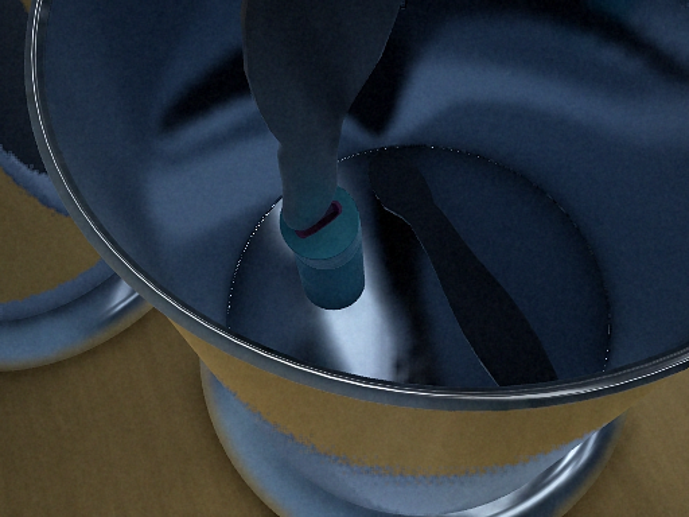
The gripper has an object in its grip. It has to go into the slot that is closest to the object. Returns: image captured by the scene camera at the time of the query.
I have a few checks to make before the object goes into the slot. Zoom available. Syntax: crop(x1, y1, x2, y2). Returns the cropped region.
crop(220, 150, 360, 290)
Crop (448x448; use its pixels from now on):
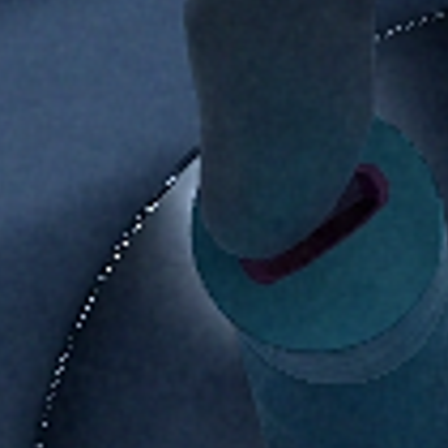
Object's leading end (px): [288, 229]
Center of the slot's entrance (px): [316, 225]
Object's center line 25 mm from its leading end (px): [290, 183]
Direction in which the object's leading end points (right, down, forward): [-0.05, 0.07, 1.00]
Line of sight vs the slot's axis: 12 deg
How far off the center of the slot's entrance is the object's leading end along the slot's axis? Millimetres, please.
Can't tell exactly when looking along the axis: about 0 to 15 mm. A side view would settle it.
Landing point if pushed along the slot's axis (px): [291, 234]
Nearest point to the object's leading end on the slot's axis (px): [314, 221]
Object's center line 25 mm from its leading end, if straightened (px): [254, 164]
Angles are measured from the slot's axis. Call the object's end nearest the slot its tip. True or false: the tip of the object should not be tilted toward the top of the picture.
True
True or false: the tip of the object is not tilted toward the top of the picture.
False
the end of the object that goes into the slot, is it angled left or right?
left
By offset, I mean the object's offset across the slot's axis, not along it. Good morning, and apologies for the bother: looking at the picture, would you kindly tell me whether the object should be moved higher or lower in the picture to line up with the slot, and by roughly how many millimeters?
Higher, by 1 mm
